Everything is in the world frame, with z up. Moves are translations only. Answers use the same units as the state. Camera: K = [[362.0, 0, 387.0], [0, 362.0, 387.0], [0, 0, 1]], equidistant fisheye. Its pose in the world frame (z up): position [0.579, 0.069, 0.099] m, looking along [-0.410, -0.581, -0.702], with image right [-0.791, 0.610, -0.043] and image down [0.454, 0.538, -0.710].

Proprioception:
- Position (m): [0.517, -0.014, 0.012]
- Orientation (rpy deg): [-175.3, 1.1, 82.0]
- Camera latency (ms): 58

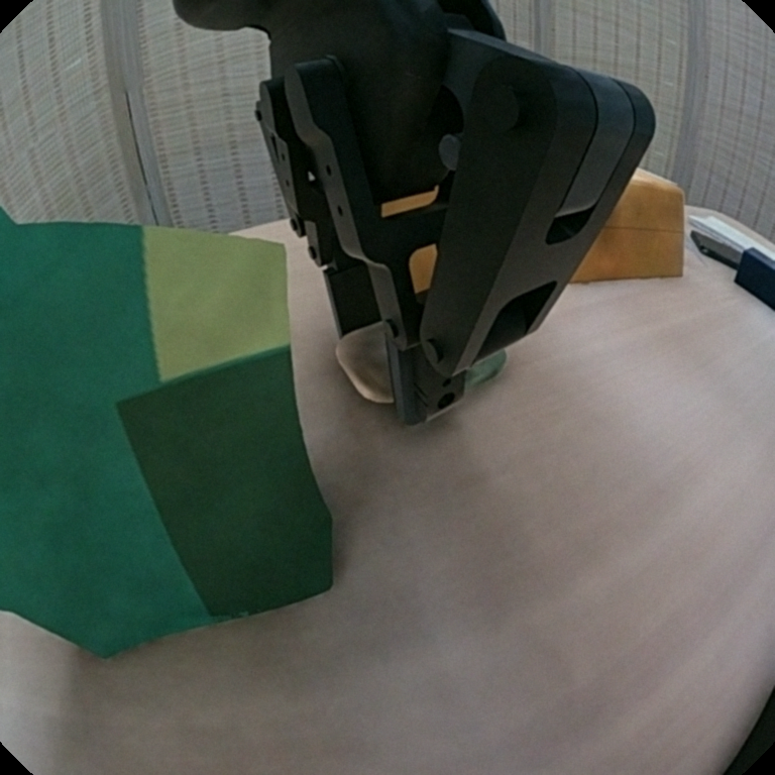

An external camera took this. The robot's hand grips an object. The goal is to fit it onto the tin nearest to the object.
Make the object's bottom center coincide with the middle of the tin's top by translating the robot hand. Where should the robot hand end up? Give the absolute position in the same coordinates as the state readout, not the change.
[0.504, -0.012, 0.007]
